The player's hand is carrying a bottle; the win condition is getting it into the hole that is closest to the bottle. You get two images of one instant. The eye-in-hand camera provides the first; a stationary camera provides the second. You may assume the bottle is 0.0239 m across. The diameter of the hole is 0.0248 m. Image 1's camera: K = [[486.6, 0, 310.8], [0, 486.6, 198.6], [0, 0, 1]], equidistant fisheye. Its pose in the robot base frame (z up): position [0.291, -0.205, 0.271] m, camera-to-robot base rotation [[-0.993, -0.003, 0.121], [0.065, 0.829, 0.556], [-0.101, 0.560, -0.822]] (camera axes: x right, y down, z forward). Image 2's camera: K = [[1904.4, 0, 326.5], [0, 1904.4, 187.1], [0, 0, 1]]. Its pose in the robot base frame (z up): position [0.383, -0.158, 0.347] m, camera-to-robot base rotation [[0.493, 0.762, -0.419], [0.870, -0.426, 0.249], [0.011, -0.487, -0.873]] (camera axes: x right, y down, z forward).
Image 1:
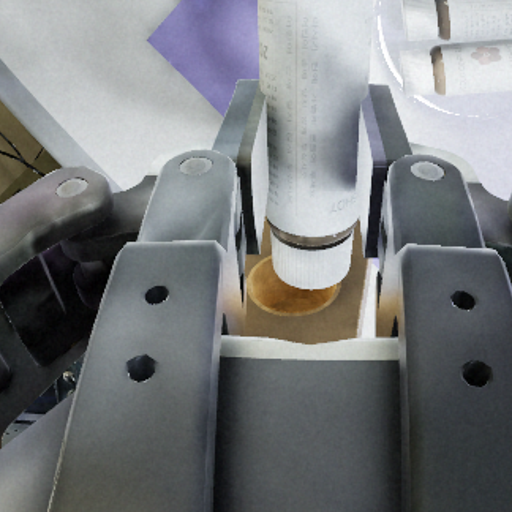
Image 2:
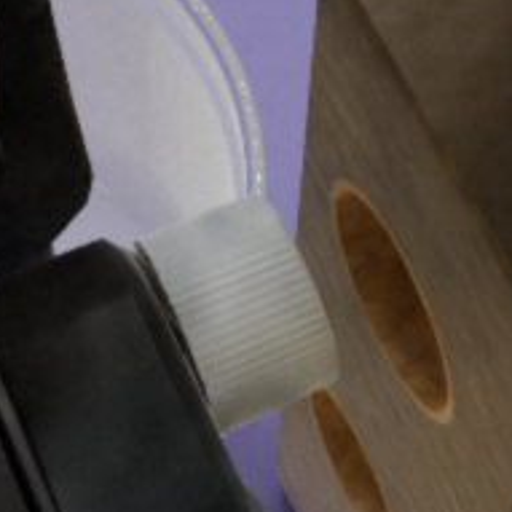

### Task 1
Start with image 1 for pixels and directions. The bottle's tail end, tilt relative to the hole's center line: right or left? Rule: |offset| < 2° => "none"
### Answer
none

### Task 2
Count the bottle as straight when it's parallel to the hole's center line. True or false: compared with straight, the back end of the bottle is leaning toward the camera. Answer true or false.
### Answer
false

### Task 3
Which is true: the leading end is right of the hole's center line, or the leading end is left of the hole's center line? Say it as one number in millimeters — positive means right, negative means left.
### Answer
5.1

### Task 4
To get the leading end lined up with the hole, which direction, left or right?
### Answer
left
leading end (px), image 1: (311, 264)
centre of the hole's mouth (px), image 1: (293, 281)
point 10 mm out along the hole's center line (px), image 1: (292, 255)
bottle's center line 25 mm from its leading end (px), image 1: (312, 186)
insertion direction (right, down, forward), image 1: [0.01, 0.83, 0.56]
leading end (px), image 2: (298, 285)
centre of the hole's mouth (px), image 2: (389, 301)
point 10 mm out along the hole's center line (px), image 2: (301, 340)
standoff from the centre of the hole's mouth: 7.8 mm
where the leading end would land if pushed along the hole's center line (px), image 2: (366, 255)
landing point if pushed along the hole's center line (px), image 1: (311, 285)

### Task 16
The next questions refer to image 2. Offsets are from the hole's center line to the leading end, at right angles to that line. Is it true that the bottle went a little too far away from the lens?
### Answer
Yes

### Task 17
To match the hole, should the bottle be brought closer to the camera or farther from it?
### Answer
Closer
